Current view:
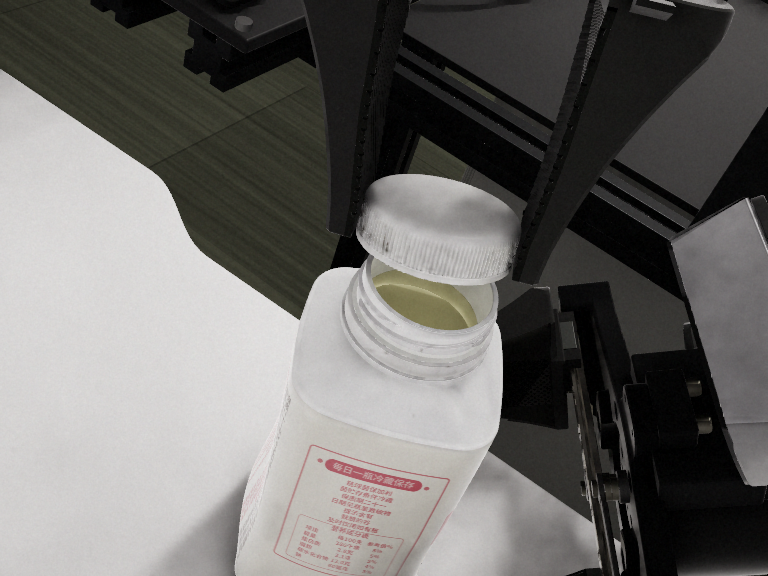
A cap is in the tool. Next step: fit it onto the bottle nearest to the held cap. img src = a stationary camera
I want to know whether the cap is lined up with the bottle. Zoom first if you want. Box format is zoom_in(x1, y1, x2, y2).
zoom_in(310, 120, 560, 370)
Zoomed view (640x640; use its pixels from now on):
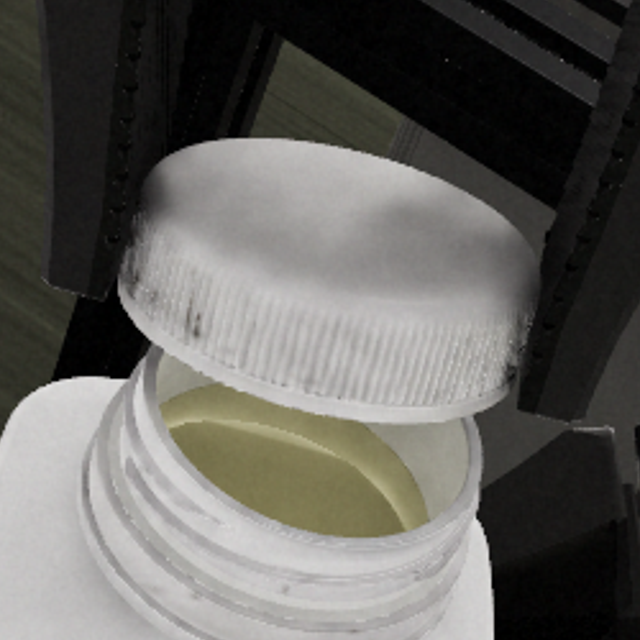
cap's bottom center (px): (317, 323)
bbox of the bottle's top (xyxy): [143, 292, 484, 547]
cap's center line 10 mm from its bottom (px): (342, 229)
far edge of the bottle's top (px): (357, 310)
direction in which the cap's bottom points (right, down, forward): [-0.20, 0.87, 0.46]
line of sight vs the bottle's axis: 49°
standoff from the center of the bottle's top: 8.9 mm
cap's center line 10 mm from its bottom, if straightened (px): (349, 246)
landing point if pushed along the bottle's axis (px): (291, 387)
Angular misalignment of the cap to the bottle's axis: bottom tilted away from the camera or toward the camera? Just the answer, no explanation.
toward
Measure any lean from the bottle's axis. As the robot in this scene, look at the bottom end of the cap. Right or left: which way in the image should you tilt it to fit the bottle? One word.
left
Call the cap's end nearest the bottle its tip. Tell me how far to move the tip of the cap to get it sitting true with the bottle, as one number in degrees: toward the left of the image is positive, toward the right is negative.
7°
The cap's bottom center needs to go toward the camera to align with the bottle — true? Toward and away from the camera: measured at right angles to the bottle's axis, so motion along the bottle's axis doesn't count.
yes
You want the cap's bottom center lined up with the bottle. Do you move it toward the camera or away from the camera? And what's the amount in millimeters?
2.2 mm toward
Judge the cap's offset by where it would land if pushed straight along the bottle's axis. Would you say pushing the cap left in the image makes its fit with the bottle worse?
Yes
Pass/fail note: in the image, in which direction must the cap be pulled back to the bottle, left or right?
Right
